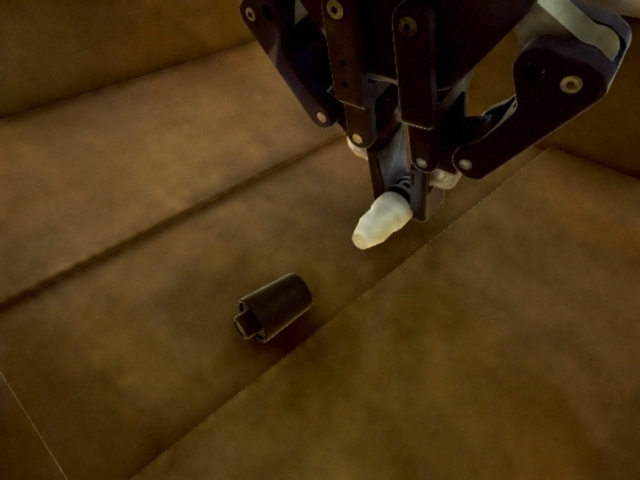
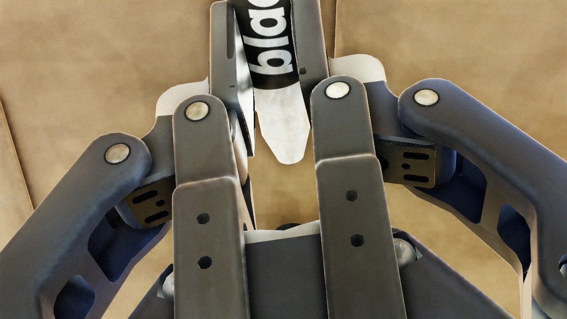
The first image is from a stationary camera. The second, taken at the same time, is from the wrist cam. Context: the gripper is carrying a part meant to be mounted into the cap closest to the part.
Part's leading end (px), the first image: (359, 241)
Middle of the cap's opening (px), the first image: (300, 290)
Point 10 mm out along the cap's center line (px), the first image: (319, 277)
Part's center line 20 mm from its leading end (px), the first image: (384, 217)
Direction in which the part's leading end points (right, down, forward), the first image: [-0.62, 0.55, -0.56]
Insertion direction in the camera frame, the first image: [-0.76, 0.45, -0.48]
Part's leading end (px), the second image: (290, 156)
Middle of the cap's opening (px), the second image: (294, 238)
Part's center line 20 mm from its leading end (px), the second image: (280, 99)
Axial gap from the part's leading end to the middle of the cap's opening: 35.1 mm
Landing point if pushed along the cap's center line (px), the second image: (286, 242)
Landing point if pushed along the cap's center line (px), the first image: (295, 282)

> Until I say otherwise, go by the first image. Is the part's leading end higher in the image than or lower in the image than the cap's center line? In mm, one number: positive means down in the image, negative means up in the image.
-3.6

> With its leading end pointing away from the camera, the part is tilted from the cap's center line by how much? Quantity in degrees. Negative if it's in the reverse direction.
-5

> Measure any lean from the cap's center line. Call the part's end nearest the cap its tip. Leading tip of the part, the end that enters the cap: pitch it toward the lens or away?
Away

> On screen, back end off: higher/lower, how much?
Higher, 9°

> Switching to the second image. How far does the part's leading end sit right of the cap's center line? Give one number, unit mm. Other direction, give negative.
-2.5

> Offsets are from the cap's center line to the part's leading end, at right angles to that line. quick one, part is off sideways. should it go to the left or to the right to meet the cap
to the right

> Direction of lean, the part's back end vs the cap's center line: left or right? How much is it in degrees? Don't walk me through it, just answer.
10 degrees left
